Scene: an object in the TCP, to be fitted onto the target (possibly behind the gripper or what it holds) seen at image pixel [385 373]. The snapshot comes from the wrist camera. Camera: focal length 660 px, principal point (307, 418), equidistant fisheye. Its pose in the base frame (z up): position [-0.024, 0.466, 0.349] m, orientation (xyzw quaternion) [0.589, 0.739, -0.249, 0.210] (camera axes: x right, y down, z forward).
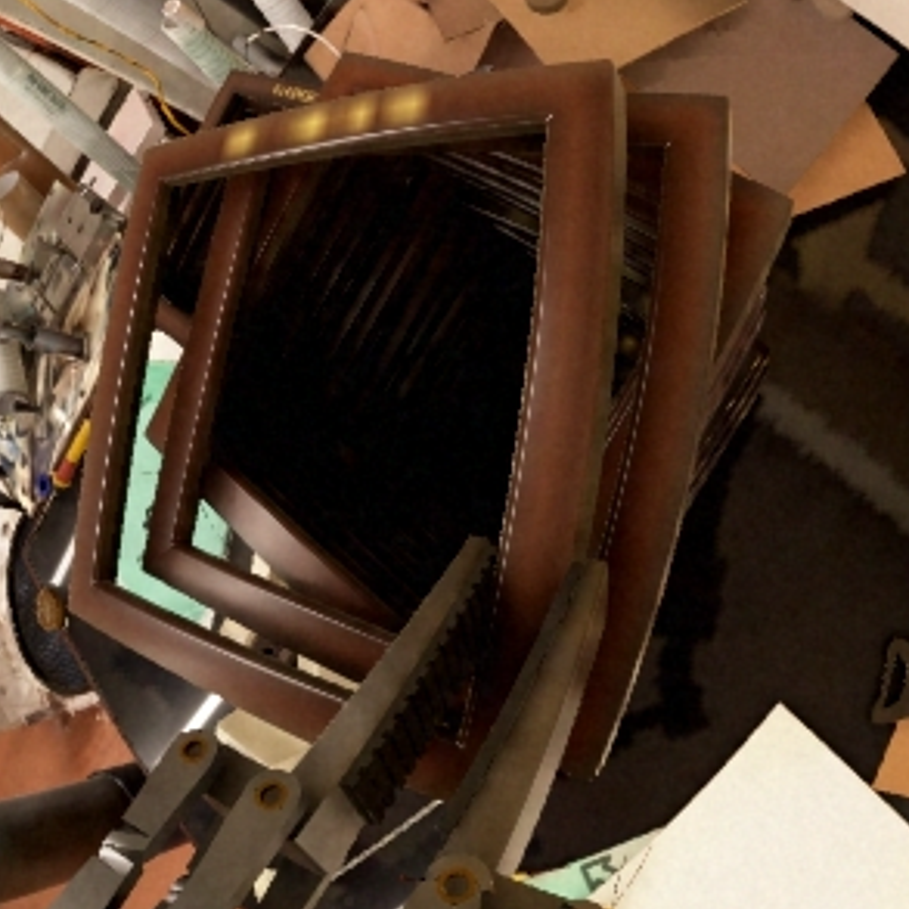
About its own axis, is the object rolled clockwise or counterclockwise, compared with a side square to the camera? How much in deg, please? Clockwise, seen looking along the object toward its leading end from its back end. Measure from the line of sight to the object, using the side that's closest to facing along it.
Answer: 4.5 degrees counterclockwise

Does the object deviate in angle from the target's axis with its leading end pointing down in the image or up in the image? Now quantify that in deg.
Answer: 0.4 degrees up

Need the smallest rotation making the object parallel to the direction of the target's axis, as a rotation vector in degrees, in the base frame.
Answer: [0, 0, 0]

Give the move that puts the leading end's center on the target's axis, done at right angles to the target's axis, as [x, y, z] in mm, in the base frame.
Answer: [-13.1, 19.1, 0.0]

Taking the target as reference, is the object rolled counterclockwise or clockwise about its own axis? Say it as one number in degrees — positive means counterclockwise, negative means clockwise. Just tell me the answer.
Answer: +4.3

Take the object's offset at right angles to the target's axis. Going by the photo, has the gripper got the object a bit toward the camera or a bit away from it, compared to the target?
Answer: A bit away from the camera, 18 mm.

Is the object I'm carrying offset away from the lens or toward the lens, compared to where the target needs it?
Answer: It's offset away from the lens.

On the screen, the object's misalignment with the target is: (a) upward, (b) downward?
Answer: (b) downward

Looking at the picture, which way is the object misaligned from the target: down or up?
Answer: Down

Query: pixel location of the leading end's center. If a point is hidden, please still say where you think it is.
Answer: (304, 401)

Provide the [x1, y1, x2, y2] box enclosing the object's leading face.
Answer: [97, 86, 625, 803]

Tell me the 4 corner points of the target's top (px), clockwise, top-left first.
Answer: (241, 121), (729, 92), (591, 785), (138, 571)

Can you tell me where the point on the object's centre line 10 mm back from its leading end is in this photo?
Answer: (283, 397)

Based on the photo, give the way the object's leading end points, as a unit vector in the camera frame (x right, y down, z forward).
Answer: [0.61, 0.11, 0.79]

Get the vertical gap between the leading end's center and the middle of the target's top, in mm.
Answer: 9

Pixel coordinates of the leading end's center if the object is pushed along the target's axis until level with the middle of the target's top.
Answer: (323, 406)

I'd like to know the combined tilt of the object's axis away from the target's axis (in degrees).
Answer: 0.4
